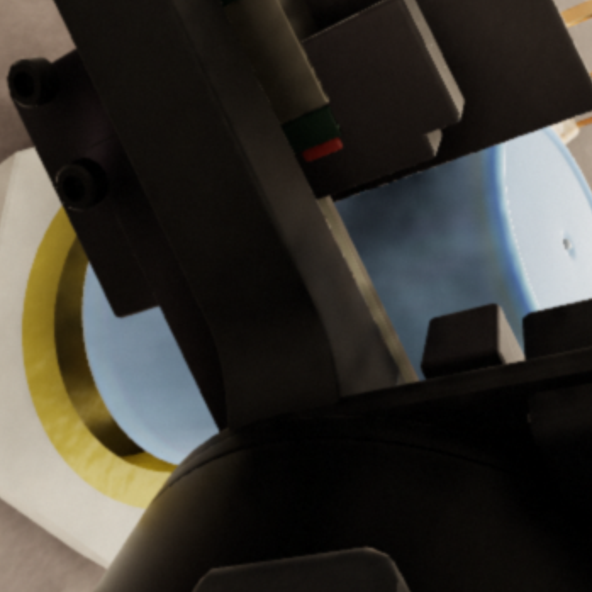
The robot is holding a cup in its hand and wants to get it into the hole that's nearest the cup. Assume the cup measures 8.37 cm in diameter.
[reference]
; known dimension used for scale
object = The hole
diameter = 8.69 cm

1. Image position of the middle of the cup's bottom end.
[205, 301]
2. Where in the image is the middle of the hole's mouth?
[189, 306]
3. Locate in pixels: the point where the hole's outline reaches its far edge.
[291, 295]
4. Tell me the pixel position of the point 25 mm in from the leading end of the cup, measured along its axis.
[263, 292]
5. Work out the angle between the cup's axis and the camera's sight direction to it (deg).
41
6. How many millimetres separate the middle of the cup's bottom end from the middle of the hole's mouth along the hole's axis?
9 mm
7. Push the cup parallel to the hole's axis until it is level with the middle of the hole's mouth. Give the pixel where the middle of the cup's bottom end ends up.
[189, 303]
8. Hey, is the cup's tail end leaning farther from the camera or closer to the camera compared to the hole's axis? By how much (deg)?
6 degrees farther
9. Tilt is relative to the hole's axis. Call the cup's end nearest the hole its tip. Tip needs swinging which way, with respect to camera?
Away from the camera.
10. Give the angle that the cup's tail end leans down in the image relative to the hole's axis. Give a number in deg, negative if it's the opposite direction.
-1
